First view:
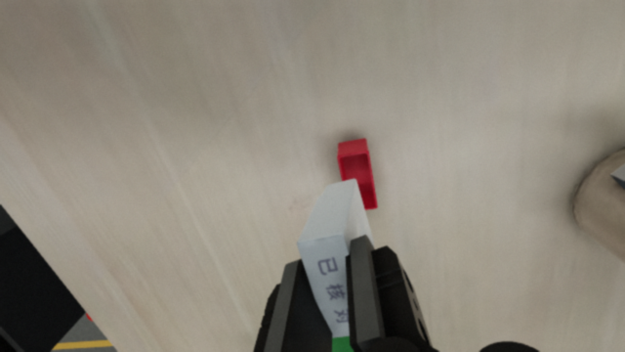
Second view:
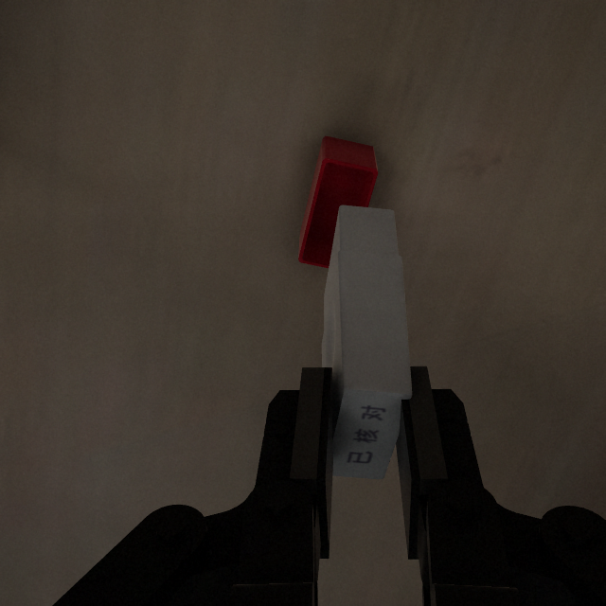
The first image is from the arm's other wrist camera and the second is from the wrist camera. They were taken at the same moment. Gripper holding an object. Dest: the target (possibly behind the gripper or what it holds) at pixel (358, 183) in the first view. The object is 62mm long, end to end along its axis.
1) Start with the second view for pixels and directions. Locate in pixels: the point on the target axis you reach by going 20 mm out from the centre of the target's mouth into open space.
[337, 246]
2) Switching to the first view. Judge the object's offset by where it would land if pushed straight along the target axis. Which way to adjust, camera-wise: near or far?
Near.
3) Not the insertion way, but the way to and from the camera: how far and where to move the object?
3 mm closer to the camera
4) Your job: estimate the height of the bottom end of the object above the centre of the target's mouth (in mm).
28 mm
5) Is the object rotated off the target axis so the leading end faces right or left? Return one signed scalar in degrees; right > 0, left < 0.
4.4
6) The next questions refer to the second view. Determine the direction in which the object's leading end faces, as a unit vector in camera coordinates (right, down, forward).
[0.03, -0.70, 0.71]
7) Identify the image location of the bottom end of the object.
[357, 255]
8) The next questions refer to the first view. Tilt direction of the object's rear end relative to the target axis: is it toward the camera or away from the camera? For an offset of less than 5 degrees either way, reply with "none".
toward
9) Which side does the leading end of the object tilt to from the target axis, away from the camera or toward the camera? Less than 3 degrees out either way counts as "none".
away
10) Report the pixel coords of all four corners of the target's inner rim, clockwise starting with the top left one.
[338, 157], [367, 152], [376, 207], [349, 211]
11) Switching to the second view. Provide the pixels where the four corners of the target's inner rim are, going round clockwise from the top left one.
[325, 161], [375, 172], [347, 270], [300, 260]
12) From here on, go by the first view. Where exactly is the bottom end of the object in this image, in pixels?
[350, 214]
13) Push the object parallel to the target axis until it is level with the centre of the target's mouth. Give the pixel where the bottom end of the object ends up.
[349, 187]
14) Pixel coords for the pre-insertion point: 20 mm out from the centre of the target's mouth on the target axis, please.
[359, 201]
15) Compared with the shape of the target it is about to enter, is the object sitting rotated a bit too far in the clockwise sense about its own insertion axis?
No
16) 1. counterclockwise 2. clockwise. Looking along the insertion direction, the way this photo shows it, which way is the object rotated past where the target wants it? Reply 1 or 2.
1
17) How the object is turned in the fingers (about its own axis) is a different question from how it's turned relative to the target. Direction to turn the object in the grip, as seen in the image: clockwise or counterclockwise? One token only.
counterclockwise
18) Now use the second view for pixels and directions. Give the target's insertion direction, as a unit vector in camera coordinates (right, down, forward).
[0.03, -0.52, 0.85]
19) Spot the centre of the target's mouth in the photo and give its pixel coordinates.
[336, 217]
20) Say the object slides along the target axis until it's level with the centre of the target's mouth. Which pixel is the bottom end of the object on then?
[354, 215]
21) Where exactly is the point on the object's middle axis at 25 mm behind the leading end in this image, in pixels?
[360, 318]
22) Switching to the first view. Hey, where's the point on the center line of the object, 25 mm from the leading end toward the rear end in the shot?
[346, 236]
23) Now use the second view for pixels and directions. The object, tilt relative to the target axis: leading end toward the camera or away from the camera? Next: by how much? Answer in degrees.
toward, 13.2 degrees
